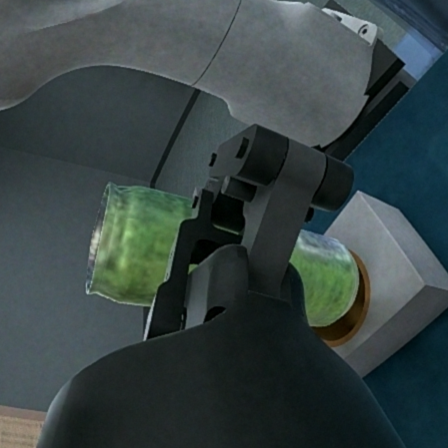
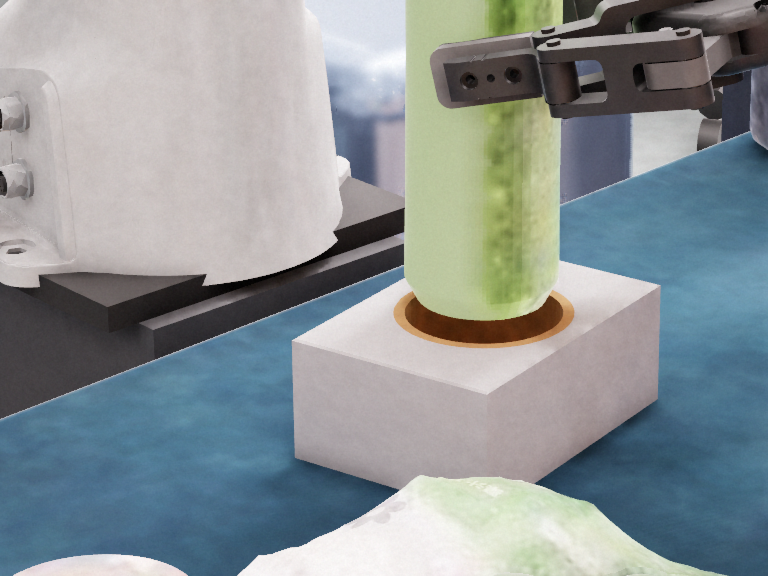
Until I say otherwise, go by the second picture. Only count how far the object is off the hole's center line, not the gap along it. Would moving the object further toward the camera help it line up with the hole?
Yes
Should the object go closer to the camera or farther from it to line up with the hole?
Closer
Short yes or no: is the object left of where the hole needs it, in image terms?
Yes
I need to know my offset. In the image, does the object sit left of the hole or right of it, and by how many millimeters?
Left of it, 1.0 mm
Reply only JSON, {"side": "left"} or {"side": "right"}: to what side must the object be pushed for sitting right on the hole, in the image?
{"side": "right"}
